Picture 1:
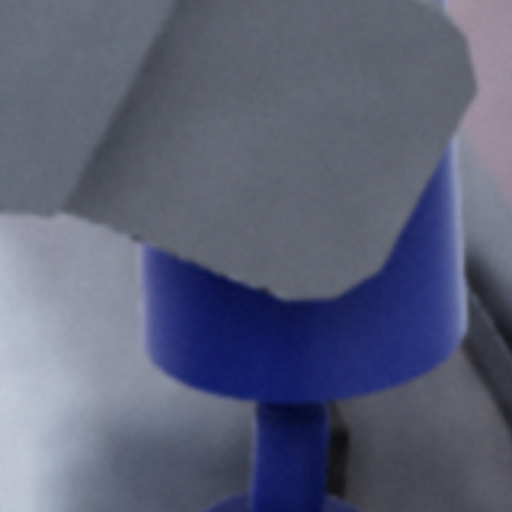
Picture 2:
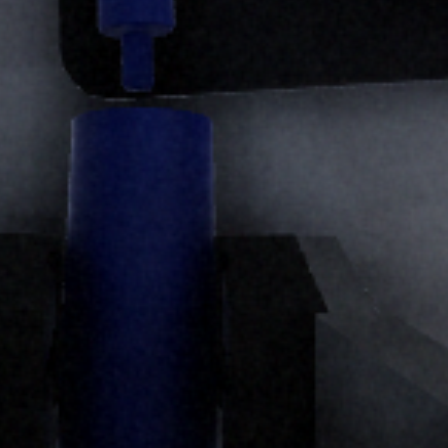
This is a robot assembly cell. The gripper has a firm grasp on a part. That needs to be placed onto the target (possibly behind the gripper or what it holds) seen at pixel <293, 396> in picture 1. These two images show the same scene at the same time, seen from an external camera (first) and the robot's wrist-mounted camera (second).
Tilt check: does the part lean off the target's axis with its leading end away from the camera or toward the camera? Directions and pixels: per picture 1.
away

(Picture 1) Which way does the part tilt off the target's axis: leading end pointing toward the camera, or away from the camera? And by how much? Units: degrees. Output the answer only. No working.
away, 5 degrees

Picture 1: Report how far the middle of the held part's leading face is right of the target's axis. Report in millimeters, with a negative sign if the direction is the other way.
0.4
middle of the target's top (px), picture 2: (138, 90)
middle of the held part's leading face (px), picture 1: (304, 327)
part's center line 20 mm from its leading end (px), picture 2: (139, 298)
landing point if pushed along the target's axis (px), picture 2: (140, 90)
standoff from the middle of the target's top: 4.2 mm
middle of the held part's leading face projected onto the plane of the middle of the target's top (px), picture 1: (299, 394)

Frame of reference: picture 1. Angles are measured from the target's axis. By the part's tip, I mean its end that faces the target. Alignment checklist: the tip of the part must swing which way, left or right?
left

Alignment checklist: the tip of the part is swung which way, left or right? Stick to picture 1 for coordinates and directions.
right
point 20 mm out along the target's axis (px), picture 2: (146, 257)
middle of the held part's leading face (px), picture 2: (142, 122)

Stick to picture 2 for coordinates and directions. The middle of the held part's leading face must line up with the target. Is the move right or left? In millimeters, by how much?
left, 0.3 mm

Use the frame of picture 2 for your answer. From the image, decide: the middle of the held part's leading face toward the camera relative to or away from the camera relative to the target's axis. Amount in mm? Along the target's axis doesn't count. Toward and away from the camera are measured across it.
away, 0.5 mm
